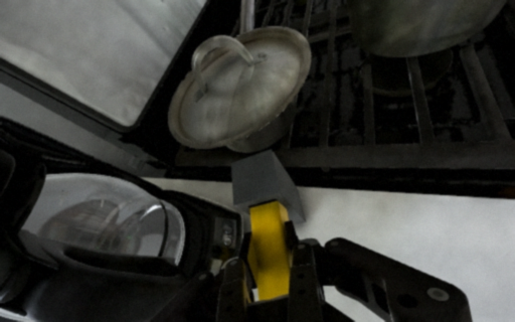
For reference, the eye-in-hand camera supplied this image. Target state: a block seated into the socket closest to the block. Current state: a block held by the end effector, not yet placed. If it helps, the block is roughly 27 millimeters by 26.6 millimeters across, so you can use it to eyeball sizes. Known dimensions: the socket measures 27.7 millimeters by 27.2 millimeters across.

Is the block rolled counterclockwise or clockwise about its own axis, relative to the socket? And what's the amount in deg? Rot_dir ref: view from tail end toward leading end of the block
0°
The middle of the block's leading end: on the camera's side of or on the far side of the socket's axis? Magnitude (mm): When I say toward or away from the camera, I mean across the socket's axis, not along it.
Hard to tell from this view: somewhere between 8.0 mm to the camera's side and 4.0 mm to the far side. A closer look or another angle would help.
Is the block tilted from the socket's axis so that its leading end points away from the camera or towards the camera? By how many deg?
0°
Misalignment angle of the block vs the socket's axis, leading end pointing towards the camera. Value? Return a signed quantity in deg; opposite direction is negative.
0
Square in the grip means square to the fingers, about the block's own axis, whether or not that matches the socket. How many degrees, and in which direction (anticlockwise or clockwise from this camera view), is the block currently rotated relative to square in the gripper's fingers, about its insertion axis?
11°, anticlockwise
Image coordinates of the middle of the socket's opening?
[266, 206]
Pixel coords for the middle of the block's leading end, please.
[268, 208]
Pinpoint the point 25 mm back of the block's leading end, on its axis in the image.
[273, 236]
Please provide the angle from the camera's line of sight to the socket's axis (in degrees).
70
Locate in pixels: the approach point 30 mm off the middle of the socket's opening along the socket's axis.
[271, 240]
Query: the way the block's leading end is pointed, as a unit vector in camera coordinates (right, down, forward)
[-0.12, -0.83, 0.55]
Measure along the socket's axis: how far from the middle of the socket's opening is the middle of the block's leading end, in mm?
2.4 mm
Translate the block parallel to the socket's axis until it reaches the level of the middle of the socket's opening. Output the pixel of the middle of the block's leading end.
[268, 206]
